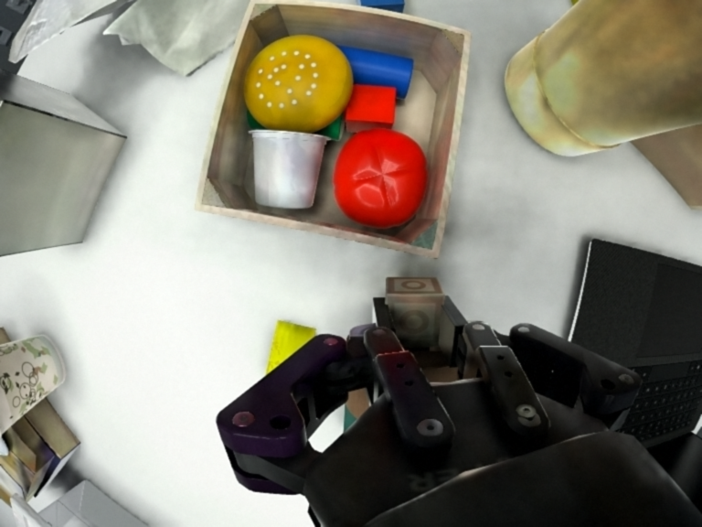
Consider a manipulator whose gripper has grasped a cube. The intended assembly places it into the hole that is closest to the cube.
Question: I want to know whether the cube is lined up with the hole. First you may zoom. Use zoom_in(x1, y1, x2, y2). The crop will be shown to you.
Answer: zoom_in(350, 270, 470, 390)
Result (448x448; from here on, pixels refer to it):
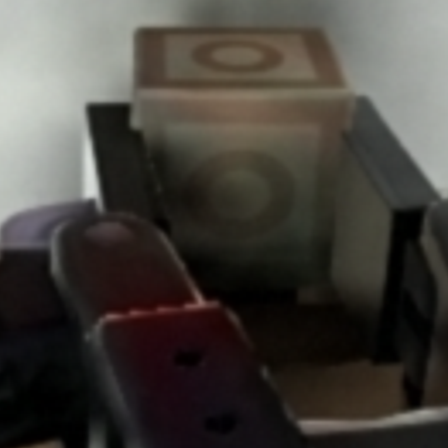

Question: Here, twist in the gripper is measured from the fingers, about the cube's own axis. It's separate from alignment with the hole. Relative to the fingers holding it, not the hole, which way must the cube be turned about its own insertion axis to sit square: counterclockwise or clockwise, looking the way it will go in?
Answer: Counterclockwise

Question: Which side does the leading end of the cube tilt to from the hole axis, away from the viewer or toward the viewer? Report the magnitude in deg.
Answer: 6.8° away

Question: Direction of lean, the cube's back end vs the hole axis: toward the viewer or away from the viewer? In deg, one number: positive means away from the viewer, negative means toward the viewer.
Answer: -6.8

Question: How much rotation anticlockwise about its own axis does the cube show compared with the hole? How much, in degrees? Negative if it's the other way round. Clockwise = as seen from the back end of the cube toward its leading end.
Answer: -4.1

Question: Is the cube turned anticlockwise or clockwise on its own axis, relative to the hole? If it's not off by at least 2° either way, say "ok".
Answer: Clockwise

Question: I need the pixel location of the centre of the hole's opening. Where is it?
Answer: x=223, y=262

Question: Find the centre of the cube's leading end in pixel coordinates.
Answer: x=229, y=243

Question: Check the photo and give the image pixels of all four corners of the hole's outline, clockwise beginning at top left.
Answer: x=117, y=226, x=303, y=229, x=344, y=302, x=127, y=301

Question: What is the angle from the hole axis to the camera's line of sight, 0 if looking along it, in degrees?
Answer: 68.9

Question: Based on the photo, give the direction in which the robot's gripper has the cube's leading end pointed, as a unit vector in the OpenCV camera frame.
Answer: [0.02, 0.97, 0.25]

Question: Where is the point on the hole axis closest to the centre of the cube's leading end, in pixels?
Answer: x=225, y=242

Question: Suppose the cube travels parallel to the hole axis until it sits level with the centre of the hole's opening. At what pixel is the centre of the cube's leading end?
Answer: x=227, y=263

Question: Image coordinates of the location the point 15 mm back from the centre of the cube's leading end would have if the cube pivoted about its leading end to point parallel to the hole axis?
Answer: x=236, y=145
